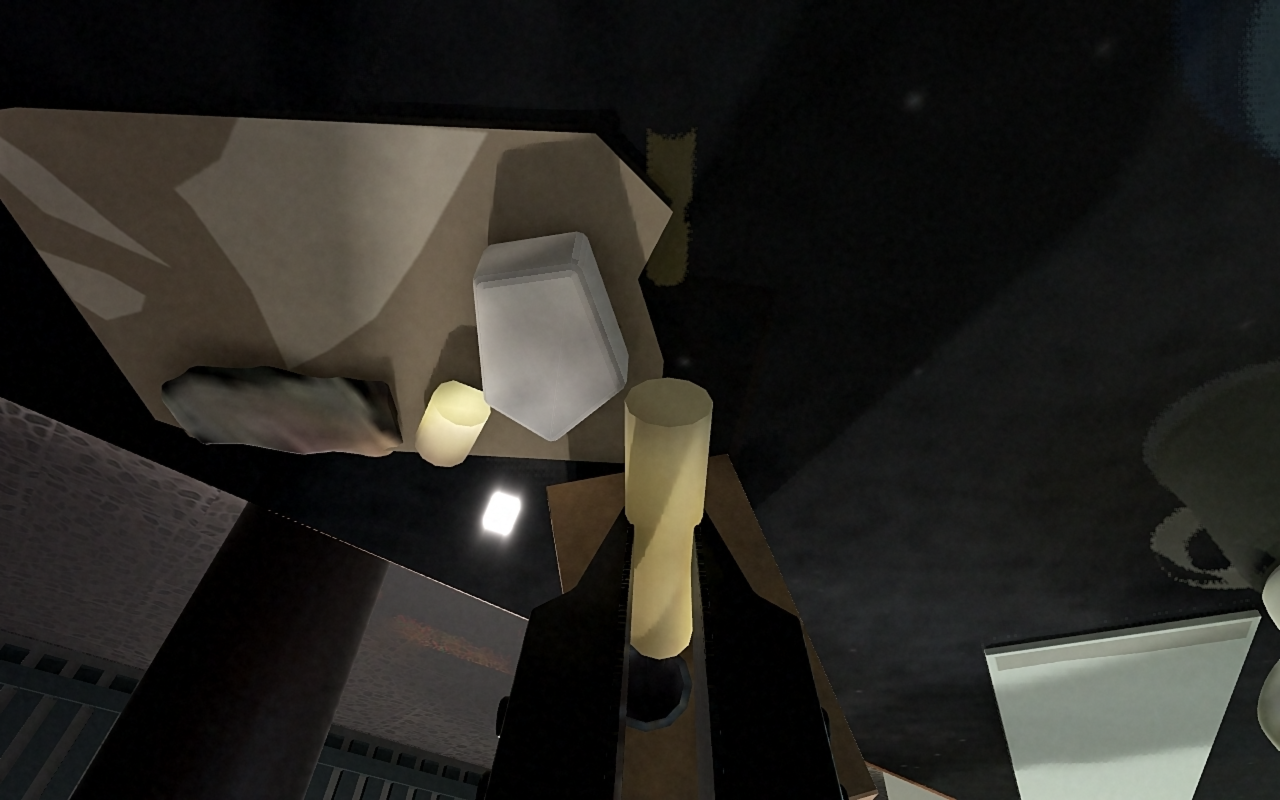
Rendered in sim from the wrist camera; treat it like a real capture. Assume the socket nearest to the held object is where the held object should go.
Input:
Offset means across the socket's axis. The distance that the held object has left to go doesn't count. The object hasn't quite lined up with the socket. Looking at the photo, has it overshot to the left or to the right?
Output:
It has overshot to the right.
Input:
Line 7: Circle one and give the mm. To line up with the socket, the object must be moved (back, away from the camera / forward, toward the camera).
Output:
Forward, toward the camera, 3 mm
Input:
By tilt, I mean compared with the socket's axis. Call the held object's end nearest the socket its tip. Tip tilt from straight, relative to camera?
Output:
10° toward the camera.
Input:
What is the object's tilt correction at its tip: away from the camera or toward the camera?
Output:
The tip needs 10° away from the camera.
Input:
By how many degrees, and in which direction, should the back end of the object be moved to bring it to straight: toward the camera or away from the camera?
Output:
10°, toward the camera
